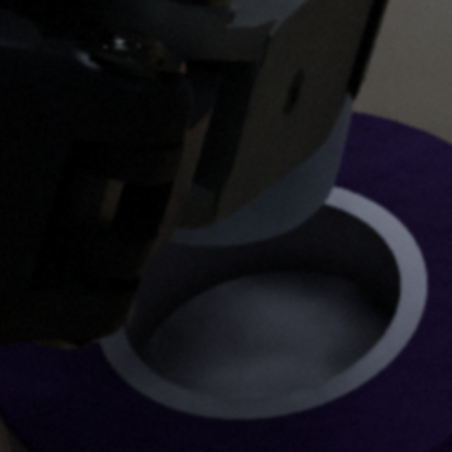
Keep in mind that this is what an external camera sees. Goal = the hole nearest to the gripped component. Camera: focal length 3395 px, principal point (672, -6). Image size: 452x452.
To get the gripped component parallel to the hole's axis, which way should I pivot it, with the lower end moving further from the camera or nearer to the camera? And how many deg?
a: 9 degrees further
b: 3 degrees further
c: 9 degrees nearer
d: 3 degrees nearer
a
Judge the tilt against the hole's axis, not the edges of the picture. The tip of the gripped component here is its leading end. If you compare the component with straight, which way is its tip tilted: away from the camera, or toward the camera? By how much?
Toward the camera, 9 degrees
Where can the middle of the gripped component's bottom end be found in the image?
(210, 181)
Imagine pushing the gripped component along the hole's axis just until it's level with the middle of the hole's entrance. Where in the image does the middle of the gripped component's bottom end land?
(224, 260)
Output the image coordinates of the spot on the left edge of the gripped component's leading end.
(85, 185)
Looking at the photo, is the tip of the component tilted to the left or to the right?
To the left.
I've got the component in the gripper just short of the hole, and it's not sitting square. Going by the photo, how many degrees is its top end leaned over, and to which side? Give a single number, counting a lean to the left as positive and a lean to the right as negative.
-10°
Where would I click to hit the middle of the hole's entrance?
(261, 295)
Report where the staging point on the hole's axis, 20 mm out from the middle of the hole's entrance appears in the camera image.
(237, 152)
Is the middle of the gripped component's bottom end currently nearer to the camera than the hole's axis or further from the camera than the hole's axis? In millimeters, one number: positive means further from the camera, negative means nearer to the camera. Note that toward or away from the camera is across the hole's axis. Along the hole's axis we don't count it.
5.9
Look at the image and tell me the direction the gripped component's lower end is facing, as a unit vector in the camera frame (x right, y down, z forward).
[-0.10, 0.86, 0.50]
